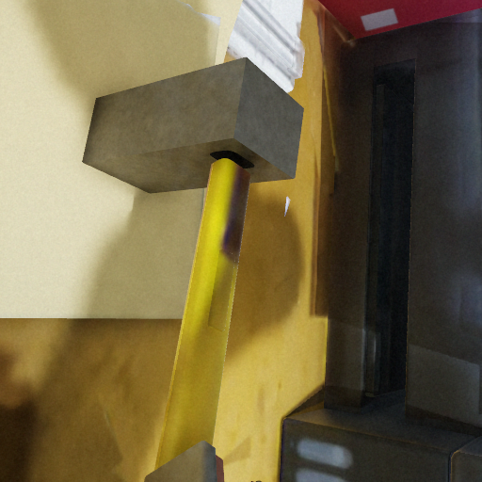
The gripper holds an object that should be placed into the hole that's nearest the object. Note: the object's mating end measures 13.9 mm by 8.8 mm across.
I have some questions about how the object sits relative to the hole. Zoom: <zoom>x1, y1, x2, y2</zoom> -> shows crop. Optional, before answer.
<zoom>90, 130, 300, 340</zoom>
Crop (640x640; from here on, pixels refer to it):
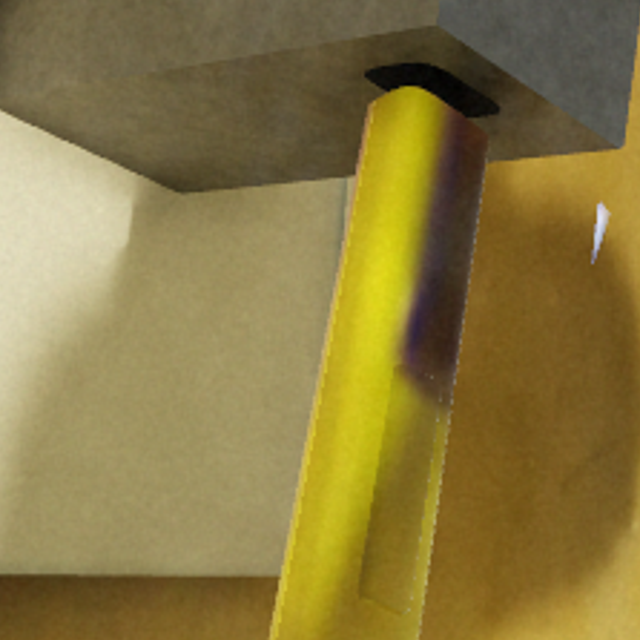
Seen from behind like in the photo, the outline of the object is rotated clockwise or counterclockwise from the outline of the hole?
counterclockwise
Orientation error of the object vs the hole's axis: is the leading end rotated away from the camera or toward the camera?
Away
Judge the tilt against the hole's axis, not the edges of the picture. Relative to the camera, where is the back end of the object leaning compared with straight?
Toward the camera
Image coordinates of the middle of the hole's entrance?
(433, 92)
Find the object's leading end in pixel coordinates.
(431, 110)
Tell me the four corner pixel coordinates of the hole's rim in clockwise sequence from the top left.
(352, 70), (428, 59), (511, 113), (437, 122)
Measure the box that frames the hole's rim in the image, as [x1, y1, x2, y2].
[352, 59, 511, 122]
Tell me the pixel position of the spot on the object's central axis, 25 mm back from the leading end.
(400, 301)
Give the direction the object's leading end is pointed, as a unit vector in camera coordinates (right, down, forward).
[0.13, -0.88, 0.47]
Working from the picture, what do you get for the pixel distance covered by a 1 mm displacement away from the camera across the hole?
3.2
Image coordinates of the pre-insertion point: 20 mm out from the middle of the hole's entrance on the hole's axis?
(406, 262)
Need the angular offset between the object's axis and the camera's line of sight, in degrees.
55
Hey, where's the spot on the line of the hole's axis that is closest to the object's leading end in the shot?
(431, 103)
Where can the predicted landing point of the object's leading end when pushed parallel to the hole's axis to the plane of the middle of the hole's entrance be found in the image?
(433, 100)
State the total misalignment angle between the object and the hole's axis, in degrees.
15
